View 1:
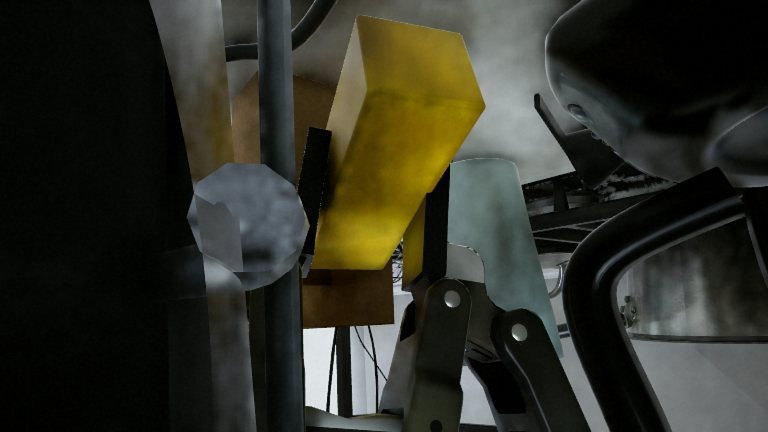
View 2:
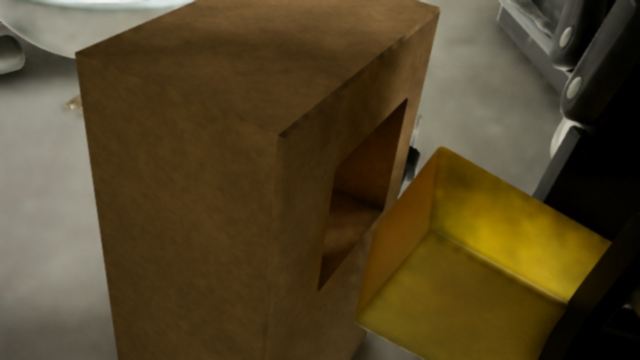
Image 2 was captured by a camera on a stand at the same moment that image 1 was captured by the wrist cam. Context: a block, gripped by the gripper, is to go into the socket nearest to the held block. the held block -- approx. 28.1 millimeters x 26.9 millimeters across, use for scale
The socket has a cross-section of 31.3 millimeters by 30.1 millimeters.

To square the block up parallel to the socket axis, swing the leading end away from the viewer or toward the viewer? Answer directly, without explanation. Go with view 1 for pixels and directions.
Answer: Toward
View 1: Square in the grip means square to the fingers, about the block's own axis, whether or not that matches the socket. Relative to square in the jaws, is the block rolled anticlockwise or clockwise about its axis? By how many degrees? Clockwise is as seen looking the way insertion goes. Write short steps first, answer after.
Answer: Across its leading end, its midline runs from [305, 236] to [378, 239]
Square in the fingers, that would run from [305, 230] to [379, 244]
So it's rolled about 10° anticlockwise
Answer: Anticlockwise, 10 degrees
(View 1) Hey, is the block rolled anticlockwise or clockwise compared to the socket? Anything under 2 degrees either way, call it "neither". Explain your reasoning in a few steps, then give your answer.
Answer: Across its leading end, its midline runs from [305, 236] to [378, 239]
Matched to the socket, that would run from [305, 239] to [378, 236]
So it's rolled about 4° clockwise
Answer: Clockwise
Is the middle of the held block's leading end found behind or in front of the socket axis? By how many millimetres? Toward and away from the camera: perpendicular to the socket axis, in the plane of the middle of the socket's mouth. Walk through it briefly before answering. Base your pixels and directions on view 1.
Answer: View 1: leading end at [343, 237], socket at [321, 245]
View 2: leading end at [396, 230], socket at [363, 192]
Let g be the gap along the axis, d the offset away from view 1's camera, and s the offset downward in view 1
s ≈ -0.6 mm
In view 1 it looks 8.5 mm out along the axis: 0.49 g + 0.87 d = 8.5
In view 2 it looks 8.5 mm out along the axis: 0.96 g - 0.15 d - 0.23 s = 8.5
Solving: g = 9.4 mm, d = 4.5 mm
Answer: Behind, 4.5 mm
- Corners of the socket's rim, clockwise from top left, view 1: [283, 203], [355, 211], [356, 285], [282, 285]
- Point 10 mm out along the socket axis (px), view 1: [334, 242]
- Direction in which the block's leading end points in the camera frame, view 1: [-0.29, 0.54, 0.79]
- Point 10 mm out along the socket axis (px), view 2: [410, 212]
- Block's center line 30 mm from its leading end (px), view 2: [529, 303]
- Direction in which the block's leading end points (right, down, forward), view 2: [-0.87, -0.48, -0.11]
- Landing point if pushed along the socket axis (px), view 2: [352, 211]
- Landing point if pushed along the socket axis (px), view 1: [330, 241]
